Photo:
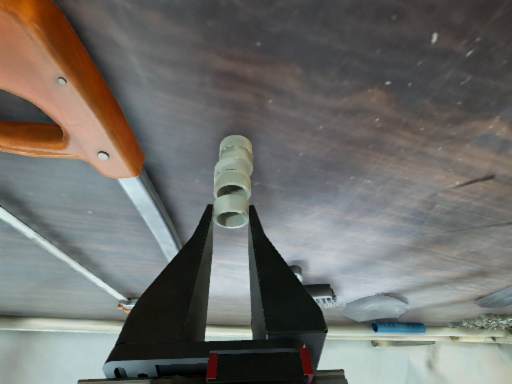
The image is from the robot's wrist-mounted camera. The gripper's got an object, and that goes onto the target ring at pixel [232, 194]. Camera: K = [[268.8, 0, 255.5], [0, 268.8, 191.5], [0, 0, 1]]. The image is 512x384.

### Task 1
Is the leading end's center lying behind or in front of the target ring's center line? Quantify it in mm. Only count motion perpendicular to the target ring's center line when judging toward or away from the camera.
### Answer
behind, 8 mm
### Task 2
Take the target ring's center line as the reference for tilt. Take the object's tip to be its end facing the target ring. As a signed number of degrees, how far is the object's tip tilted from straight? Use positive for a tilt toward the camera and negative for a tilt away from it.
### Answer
+3°
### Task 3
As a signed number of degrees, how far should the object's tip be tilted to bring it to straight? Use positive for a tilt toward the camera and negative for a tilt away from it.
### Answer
-3°
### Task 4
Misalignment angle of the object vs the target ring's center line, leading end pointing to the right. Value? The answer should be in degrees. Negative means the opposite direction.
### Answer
0
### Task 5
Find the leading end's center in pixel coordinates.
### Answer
(231, 204)
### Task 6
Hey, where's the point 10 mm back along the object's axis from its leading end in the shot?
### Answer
(231, 219)
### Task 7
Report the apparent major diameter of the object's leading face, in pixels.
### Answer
36 px
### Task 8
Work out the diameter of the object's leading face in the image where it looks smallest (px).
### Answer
20 px
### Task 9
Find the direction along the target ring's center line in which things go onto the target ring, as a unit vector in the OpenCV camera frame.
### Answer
[-0.04, -0.78, 0.63]
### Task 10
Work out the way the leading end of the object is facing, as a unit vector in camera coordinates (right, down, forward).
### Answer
[-0.03, -0.81, 0.58]
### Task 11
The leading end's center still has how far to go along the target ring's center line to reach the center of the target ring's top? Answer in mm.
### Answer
1 mm
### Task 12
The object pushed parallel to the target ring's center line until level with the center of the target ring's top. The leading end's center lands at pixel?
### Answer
(231, 202)
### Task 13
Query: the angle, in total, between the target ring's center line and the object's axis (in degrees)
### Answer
3°
